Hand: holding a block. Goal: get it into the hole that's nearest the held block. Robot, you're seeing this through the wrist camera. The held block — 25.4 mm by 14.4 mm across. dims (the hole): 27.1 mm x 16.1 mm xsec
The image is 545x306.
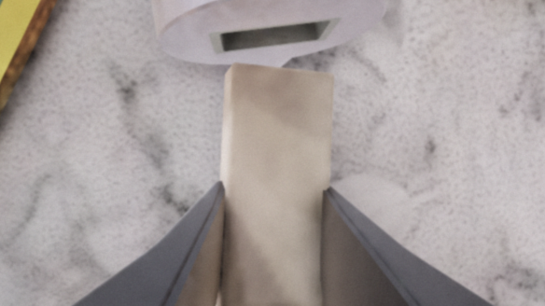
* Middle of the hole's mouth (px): (273,37)
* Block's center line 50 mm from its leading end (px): (269,269)
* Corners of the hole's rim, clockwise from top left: (219,33), (331,20), (318,39), (223,51)
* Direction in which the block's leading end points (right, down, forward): [0.05, -1.00, 0.01]
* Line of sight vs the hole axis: 74°
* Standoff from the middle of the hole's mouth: 9.7 mm

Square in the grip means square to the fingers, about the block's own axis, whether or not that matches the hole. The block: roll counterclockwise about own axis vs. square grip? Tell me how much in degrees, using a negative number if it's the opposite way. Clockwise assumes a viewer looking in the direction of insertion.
-12

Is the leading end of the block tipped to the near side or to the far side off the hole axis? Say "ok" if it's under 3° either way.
ok

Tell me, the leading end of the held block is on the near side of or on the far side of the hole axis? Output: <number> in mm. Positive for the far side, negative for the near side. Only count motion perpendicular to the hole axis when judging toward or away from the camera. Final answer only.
-2.0

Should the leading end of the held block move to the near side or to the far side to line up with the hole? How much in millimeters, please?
Far side, 2.0 mm

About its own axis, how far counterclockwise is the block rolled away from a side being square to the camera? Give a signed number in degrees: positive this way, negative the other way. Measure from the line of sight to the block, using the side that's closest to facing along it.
-15

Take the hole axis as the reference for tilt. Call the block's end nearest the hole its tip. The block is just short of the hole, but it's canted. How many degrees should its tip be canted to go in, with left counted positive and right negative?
+11°

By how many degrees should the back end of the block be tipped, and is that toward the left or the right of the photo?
11°, toward the right.

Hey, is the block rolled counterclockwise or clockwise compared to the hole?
Clockwise
